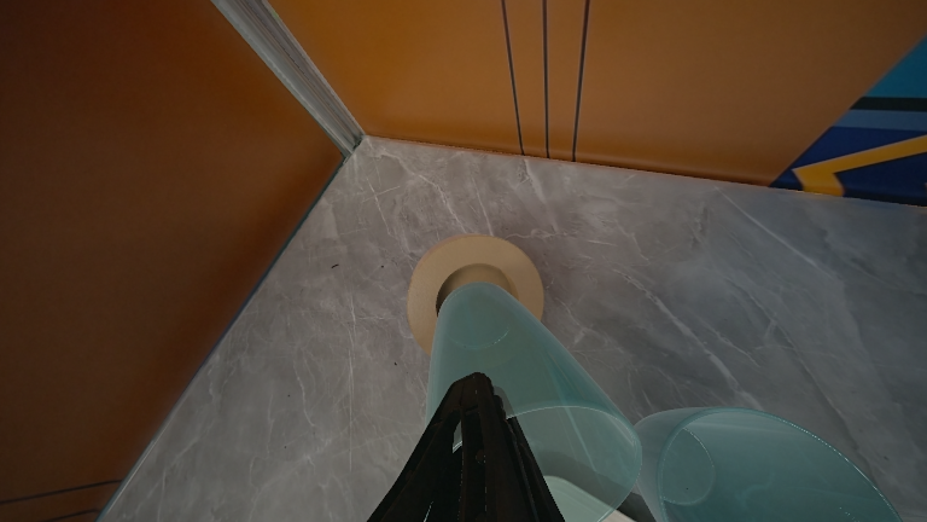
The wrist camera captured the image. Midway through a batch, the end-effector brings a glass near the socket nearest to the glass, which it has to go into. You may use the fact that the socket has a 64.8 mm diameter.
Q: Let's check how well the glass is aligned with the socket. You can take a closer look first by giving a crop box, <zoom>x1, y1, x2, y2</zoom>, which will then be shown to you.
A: <zoom>360, 180, 630, 450</zoom>
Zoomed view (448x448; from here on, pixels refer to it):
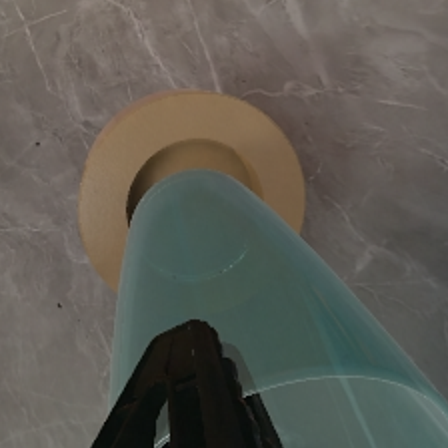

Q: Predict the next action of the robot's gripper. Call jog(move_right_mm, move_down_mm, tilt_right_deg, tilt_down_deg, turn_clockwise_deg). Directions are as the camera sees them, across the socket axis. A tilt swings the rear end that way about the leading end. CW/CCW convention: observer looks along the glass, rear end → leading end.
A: jog(2.8, -5.3, 1, -12, 0)
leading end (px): (194, 225)
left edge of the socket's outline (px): (126, 211)
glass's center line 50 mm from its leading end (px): (221, 303)
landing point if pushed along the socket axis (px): (190, 219)
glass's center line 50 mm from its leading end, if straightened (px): (223, 274)
